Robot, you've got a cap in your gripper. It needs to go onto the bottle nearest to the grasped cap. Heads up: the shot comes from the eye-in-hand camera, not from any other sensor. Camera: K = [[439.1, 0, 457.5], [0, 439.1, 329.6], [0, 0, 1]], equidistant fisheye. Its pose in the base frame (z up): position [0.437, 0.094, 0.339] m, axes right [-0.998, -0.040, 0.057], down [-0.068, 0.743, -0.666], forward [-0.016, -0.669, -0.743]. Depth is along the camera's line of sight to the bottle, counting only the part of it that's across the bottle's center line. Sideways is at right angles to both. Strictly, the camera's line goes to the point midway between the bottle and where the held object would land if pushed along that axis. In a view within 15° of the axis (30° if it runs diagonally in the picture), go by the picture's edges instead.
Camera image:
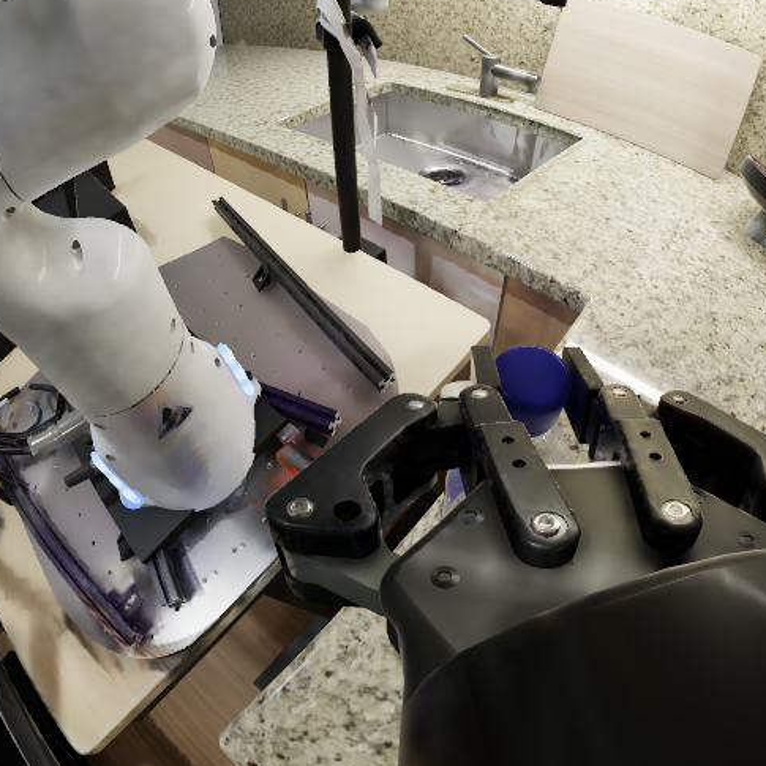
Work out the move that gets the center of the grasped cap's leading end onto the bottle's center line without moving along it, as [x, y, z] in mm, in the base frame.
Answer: [-8.4, 0.1, 0.0]
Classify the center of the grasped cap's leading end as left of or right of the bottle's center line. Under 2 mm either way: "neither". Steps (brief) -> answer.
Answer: Bottom at (523, 404), bottle at (535, 426)
Gap along the axis ≈ 16.7 mm
Pushed straight on, it lands at (516, 425)
Its miss has a component of 18.4 px left
Scale that way ≈ 2.32 px/mm
Offset = 18.4 / 2.32 = 7.9 mm
So: left
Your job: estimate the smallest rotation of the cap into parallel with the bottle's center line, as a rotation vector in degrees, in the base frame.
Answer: [2, -1, 0]
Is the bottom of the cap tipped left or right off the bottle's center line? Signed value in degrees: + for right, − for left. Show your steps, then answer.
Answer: Bottom at (523, 404)
20 mm back along its center line: (531, 377)
If it were straight, that would be at (532, 375)
The difference has a component of 0.5 px left
At about 2.76 px/mm, that's 0.5 / 2.76 = 0.2 mm
Its upper end leans asin(0.2 / 20) = 1° that way, so its bottom points right
So: 1
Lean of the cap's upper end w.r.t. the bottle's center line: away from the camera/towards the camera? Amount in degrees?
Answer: 2 deg towards
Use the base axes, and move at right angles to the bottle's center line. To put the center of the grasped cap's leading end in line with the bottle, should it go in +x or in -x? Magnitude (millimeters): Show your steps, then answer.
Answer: Move right ≈ 7.9 mm, along [-0.94, 0.35, 0.00]
Move away from the camera ≈ 2.8 mm, along [-0.35, -0.94, 0.00]
x: 7.9 × -0.94 + 2.8 × -0.35 = -8.4 mm
So: 8.4 mm -x
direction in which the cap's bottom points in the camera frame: [-0.03, 0.64, 0.77]
